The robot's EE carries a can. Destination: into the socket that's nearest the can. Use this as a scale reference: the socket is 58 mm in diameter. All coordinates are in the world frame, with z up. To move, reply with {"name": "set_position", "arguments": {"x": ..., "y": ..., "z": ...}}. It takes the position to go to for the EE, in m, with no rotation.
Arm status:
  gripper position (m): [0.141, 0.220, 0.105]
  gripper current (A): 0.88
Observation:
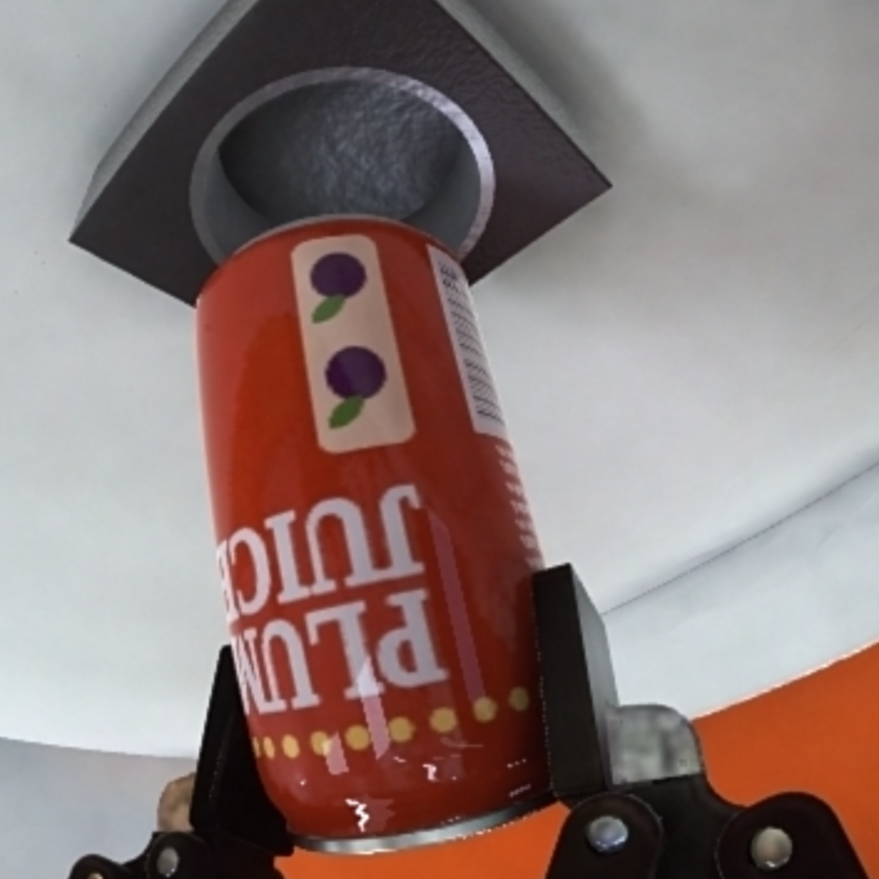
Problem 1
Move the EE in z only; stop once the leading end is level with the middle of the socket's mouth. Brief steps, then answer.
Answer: Now at [0.141, 0.220, 0.105]
Move by [0.000, 0.000, -0.009]
x: 0.141 + 0.000 = 0.141
y: 0.220 + 0.000 = 0.220
z: 0.105 - 0.009 = 0.096
Answer: {"name": "set_position", "arguments": {"x": 0.141, "y": 0.220, "z": 0.096}}

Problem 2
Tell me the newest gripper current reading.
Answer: 0.88 A
